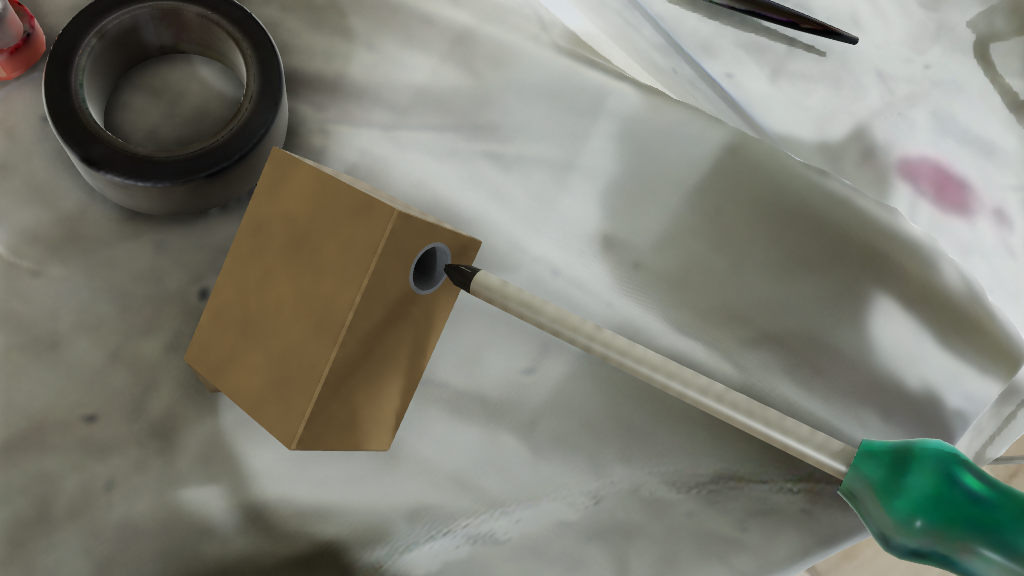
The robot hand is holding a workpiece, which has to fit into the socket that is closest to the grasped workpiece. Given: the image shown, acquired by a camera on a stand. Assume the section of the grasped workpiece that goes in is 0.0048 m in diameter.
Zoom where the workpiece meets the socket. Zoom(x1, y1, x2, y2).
zoom(380, 110, 650, 380)
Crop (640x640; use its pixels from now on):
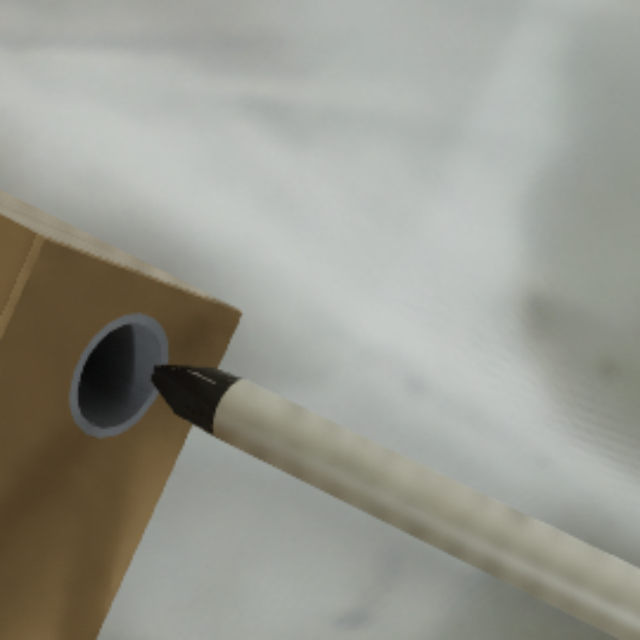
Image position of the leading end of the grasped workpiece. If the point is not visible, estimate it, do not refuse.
[156, 371]
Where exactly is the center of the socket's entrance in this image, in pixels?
[120, 376]
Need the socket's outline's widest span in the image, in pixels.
113 px
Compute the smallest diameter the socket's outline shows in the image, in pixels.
72 px
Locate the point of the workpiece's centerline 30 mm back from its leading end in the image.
[505, 544]
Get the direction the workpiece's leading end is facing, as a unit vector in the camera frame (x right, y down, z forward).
[-0.82, -0.40, 0.40]
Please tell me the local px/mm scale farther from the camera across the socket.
8.7
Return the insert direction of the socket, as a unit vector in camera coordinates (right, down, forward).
[-0.73, -0.39, 0.56]
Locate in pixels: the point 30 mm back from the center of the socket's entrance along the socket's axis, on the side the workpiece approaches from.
[428, 546]
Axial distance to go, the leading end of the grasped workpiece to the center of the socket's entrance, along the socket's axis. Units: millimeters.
2.0 mm
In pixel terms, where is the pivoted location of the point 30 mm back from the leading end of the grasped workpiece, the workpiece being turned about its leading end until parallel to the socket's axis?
[469, 542]
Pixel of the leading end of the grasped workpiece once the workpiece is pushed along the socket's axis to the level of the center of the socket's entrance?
[137, 361]
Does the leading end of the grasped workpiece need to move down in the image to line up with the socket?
Yes
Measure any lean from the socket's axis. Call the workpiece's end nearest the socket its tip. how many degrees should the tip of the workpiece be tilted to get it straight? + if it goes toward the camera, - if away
-11°
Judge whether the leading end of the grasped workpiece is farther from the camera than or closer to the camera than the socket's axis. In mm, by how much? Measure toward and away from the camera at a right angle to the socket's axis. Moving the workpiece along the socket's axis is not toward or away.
Farther, 1.0 mm
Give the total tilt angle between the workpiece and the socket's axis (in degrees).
11°
